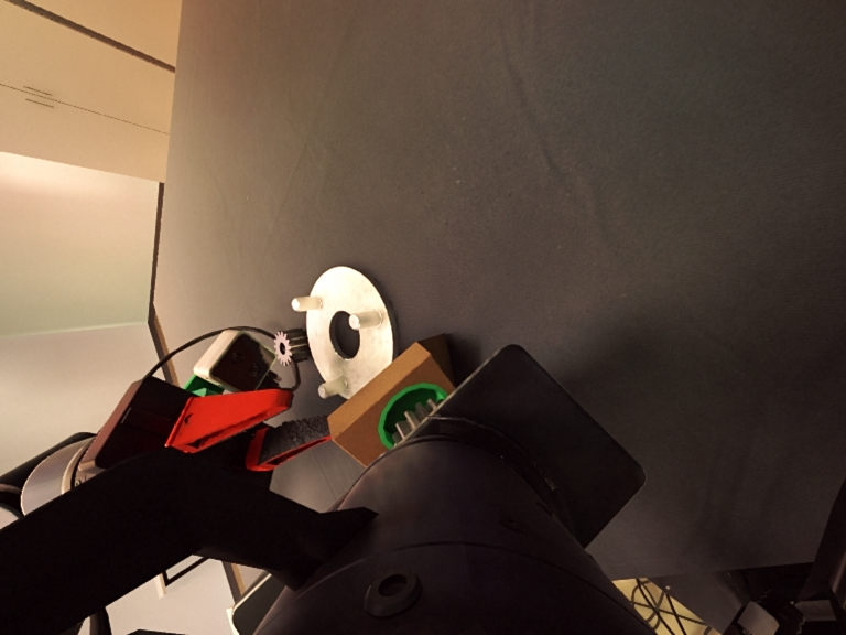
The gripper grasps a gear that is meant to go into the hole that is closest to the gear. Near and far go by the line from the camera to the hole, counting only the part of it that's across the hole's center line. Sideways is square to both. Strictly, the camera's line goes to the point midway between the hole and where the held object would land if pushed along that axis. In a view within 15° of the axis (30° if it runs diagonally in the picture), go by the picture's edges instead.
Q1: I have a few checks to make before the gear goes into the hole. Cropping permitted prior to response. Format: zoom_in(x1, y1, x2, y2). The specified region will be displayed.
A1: zoom_in(340, 360, 460, 480)
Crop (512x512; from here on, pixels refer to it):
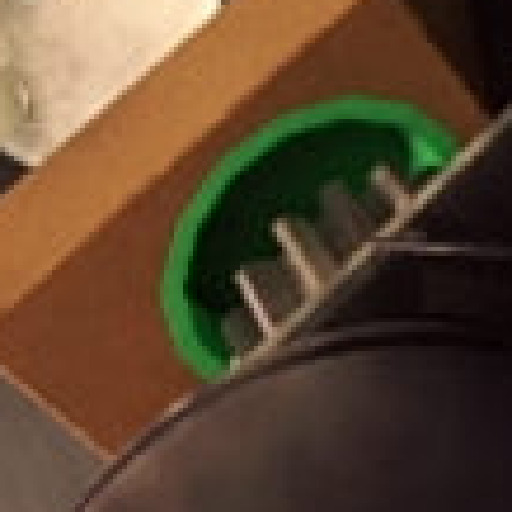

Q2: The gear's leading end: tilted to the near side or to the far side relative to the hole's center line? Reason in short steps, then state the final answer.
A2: Leading end at (358, 282)
10 mm back along its center line: (390, 332)
If it were straight, that would be at (388, 325)
The difference has a component of 7.4 px to the far side
At about 5.34 px/mm, that's 7.4 / 5.34 = 1.4 mm
Its rear end leans asin(1.4 / 10) = 8° that way, so its leading end points to the near side
Answer: near side
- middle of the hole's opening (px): (326, 253)
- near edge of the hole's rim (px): (258, 153)
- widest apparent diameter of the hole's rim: 301 px
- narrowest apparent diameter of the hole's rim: 226 px
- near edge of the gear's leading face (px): (300, 198)
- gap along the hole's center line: 7.0 mm
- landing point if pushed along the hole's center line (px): (339, 254)
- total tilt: 8°
